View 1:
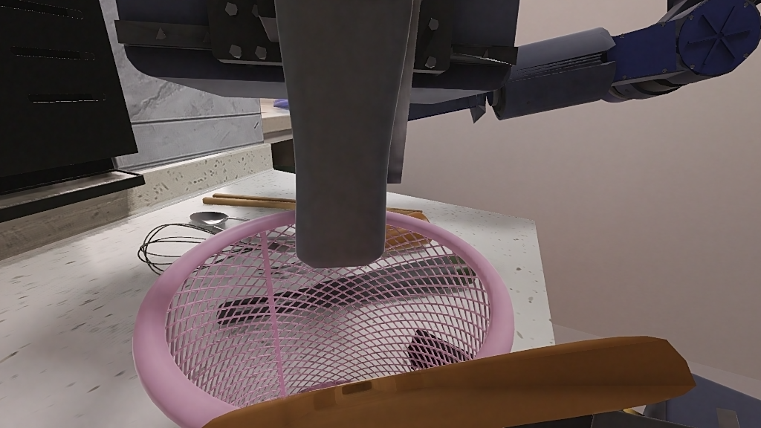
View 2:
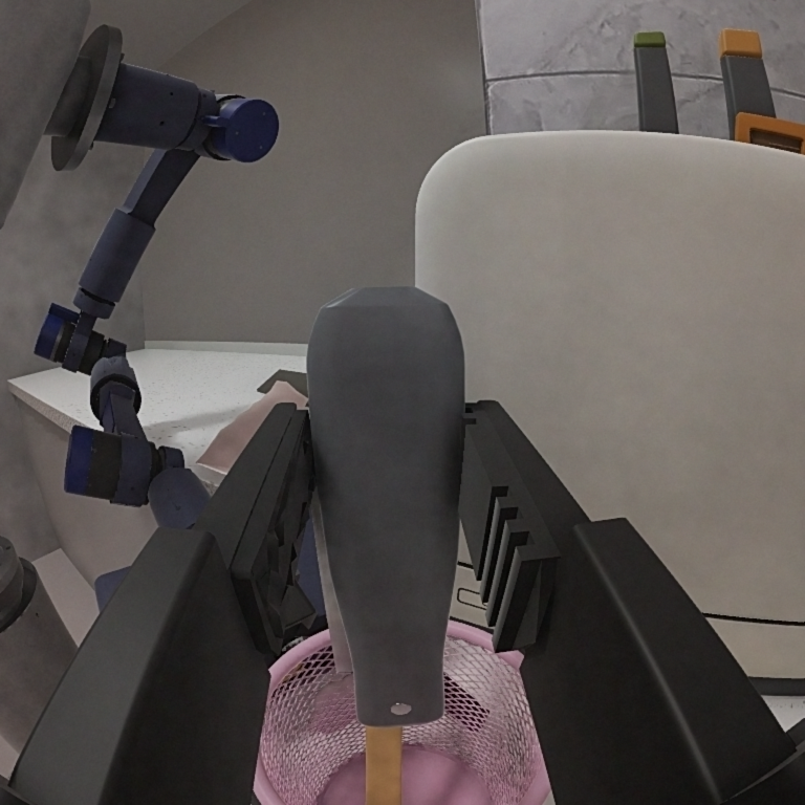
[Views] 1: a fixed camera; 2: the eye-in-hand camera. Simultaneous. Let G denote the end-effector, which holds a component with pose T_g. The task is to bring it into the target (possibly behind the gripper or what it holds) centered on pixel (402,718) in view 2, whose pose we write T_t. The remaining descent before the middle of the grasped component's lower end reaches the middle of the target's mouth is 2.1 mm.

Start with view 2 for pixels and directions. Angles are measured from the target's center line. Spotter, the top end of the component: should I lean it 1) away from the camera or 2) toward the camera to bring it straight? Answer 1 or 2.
2
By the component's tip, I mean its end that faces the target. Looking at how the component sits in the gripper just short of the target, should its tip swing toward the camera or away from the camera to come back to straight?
Its tip should swing 3° away from the camera.
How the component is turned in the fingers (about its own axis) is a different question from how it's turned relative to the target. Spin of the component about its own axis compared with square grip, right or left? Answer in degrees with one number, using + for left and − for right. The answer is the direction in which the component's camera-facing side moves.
-1
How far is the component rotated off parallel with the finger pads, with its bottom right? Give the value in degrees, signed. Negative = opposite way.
1
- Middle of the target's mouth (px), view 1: (338,267)
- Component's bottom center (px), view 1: (340,259)
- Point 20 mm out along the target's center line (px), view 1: (338,195)
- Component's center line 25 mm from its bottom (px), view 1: (341,166)
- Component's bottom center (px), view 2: (400,716)
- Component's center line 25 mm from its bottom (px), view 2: (397,657)
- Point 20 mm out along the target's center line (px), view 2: (401,678)
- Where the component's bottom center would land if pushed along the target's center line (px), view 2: (400,720)
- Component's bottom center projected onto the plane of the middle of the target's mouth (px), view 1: (340,266)
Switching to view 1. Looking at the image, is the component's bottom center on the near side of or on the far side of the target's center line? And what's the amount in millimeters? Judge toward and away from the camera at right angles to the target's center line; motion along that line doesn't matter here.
1 mm to the far side
